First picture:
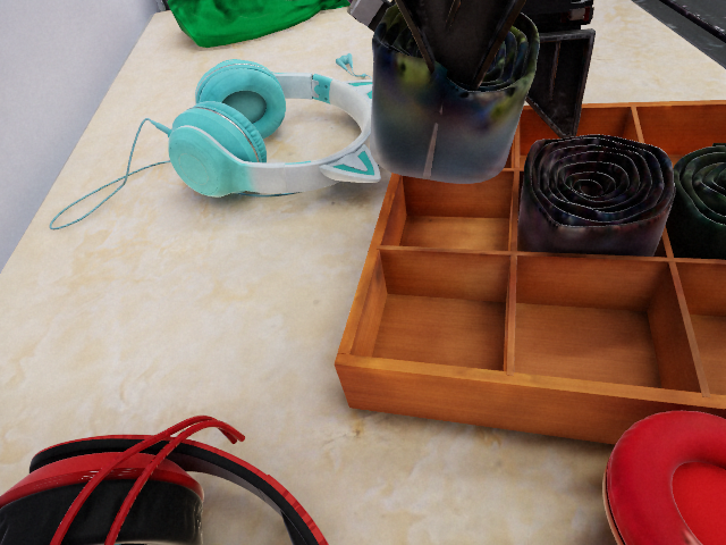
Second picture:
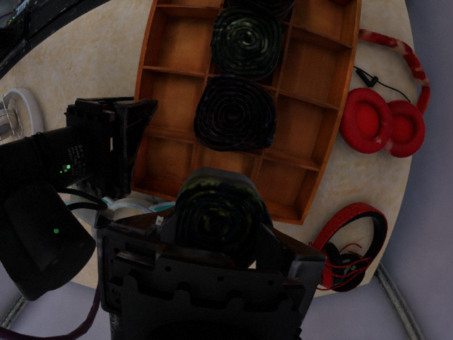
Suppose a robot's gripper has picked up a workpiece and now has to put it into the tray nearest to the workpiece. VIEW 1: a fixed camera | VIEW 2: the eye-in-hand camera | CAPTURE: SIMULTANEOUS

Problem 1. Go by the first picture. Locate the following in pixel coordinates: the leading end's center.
(439, 139)
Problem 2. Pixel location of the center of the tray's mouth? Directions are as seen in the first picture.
(450, 206)
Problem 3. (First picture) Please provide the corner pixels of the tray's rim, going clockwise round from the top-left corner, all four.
(400, 170), (514, 171), (511, 251), (379, 246)
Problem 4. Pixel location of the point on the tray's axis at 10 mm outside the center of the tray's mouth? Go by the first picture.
(449, 195)
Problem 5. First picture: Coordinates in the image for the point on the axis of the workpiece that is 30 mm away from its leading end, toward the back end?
(447, 94)
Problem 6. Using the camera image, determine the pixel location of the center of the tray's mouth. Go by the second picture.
(222, 180)
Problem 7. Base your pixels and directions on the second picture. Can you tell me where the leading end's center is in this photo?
(218, 205)
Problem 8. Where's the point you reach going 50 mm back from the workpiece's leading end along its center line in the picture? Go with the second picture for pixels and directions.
(218, 227)
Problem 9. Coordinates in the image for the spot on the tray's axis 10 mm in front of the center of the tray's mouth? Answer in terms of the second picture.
(221, 184)
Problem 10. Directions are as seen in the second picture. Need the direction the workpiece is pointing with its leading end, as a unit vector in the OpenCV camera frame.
[-0.03, -0.20, 0.98]
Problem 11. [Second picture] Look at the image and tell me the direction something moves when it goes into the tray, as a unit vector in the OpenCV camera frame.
[0.06, -0.37, 0.93]
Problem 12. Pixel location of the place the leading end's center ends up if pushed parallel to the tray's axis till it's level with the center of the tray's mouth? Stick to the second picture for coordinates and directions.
(222, 184)
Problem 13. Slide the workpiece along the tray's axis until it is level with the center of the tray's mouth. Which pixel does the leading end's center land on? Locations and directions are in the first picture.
(442, 207)
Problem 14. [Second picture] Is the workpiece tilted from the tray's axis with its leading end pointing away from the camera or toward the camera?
Away
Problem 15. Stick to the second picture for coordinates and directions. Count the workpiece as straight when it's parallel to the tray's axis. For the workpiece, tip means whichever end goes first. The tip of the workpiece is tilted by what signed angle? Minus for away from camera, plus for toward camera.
-11°
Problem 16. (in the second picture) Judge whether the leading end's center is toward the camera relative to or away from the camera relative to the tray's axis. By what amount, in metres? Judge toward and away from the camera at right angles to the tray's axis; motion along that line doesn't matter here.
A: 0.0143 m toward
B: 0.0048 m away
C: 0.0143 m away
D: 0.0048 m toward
B
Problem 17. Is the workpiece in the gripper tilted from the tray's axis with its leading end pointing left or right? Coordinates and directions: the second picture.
Left
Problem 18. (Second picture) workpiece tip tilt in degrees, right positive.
-3
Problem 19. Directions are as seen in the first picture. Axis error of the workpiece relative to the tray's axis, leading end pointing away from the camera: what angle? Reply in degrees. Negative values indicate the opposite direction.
+4
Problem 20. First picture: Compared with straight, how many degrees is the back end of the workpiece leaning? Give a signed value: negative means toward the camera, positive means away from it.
-4°
